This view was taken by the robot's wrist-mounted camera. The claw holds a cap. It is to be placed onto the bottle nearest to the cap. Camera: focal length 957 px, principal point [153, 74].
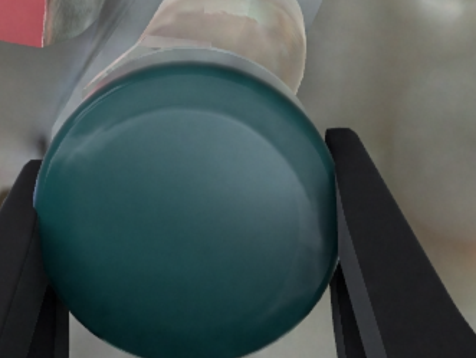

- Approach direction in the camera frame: [0.08, -0.13, 0.99]
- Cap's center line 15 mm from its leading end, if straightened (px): [186, 206]
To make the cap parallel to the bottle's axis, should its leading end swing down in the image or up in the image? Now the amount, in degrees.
0 deg
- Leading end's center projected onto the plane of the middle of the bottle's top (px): [196, 140]
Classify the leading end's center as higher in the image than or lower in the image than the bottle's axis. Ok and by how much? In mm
1 mm lower
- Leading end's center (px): [191, 176]
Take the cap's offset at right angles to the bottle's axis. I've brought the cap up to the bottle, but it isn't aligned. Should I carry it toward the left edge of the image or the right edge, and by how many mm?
The left edge, 5 mm
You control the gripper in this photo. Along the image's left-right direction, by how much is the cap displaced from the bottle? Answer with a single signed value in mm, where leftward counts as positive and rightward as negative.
-5 mm
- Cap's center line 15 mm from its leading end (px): [188, 205]
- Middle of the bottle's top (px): [164, 136]
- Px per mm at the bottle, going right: 6.2
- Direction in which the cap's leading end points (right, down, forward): [0.06, -0.13, 0.99]
